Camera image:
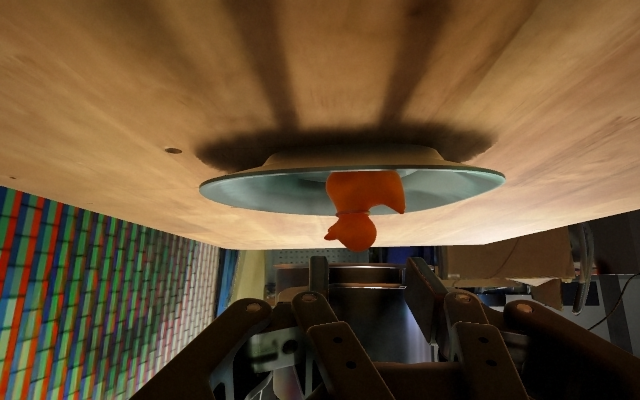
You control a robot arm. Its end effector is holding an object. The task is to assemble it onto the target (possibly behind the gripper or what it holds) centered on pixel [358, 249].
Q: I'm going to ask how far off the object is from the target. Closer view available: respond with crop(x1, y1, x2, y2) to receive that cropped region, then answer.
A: crop(190, 150, 440, 400)
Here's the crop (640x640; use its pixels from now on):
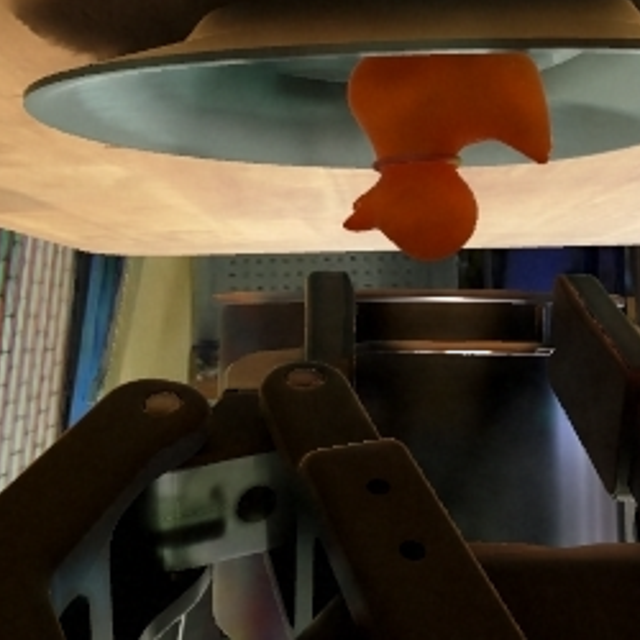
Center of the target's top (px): [430, 255]
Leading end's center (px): [413, 297]
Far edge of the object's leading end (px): [415, 303]
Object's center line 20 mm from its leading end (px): [415, 384]
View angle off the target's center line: 86 degrees
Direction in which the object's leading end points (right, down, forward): [0.00, -0.98, 0.22]
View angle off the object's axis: 88 degrees
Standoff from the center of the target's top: 9.6 mm
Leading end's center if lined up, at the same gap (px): [432, 296]
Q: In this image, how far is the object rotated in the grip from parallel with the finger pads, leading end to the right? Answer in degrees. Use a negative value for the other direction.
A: 0
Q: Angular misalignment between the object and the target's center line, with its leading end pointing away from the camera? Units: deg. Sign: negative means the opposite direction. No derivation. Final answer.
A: 0
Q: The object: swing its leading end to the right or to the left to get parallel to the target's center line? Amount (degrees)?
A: 1 degree left
